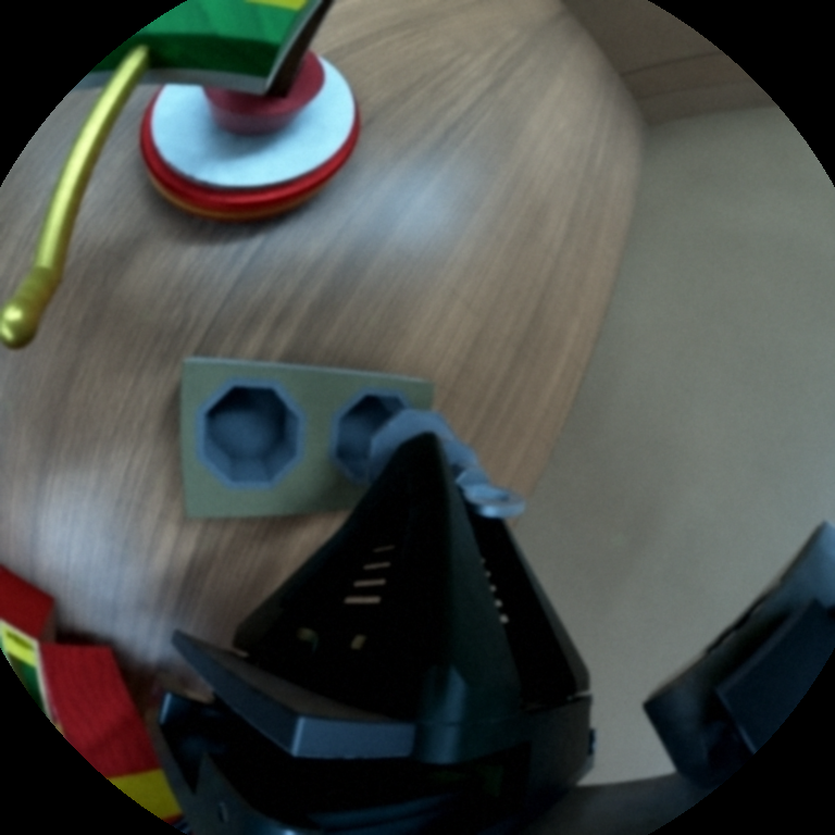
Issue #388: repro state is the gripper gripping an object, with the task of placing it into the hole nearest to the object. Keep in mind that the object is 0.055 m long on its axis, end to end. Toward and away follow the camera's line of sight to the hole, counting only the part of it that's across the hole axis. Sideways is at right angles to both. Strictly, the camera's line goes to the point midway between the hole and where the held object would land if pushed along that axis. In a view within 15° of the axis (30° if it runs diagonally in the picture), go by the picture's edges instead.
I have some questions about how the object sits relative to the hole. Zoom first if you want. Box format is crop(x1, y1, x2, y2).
crop(240, 310, 600, 670)
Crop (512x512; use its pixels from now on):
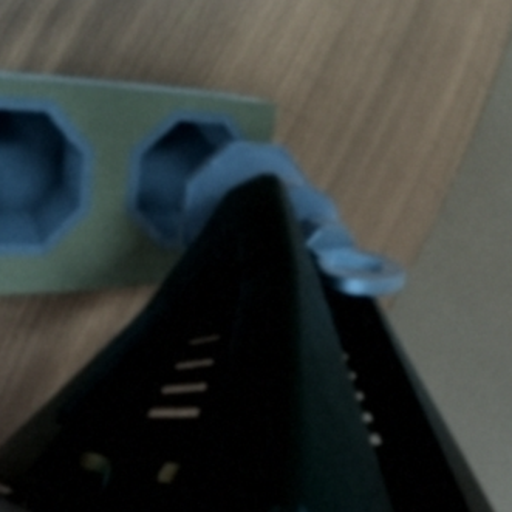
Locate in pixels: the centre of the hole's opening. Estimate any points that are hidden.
(194, 181)
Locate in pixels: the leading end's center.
(244, 211)
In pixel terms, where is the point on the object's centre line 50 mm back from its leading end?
(371, 277)
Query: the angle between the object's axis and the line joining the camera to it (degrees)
31.5°
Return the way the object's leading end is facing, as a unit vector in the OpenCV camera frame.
[-0.48, -0.14, 0.87]
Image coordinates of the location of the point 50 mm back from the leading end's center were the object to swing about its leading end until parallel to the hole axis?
(382, 289)
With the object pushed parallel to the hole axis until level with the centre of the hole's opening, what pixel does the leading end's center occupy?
(200, 185)
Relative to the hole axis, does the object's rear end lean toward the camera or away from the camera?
toward
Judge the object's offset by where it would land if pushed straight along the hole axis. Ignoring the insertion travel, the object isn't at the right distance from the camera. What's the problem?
It's too far from the camera.
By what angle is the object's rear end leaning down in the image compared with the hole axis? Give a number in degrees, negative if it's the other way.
-1.0
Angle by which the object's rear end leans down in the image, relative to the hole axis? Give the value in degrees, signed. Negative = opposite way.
-1.0
